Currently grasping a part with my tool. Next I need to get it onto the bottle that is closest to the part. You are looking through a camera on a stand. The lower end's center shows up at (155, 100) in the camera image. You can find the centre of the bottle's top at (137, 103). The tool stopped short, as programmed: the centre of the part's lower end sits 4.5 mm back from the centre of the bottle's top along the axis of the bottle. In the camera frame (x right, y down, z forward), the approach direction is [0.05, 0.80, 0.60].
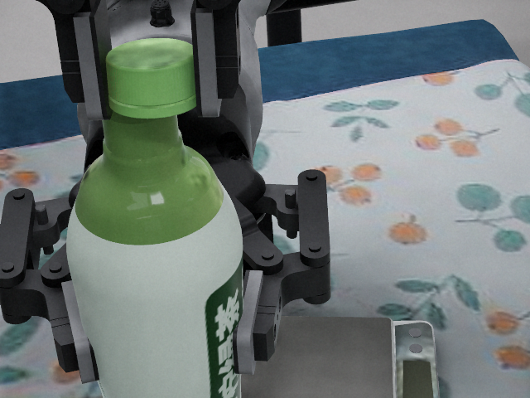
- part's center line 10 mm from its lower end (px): (153, 72)
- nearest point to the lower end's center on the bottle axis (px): (136, 91)
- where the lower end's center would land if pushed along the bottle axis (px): (156, 112)

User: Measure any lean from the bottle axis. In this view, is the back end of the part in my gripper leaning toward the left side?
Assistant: No

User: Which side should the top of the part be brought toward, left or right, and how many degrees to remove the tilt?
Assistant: Left, 2°

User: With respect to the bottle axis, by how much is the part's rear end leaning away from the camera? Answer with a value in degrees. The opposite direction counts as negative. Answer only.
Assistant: 10

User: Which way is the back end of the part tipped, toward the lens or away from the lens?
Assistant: Away from the lens

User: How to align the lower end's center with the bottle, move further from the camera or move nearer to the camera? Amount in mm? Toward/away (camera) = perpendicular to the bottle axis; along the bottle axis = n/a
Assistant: further, 7.1 mm

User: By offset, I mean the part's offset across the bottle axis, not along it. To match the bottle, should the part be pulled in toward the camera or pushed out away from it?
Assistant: Pushed out
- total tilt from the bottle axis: 10 degrees
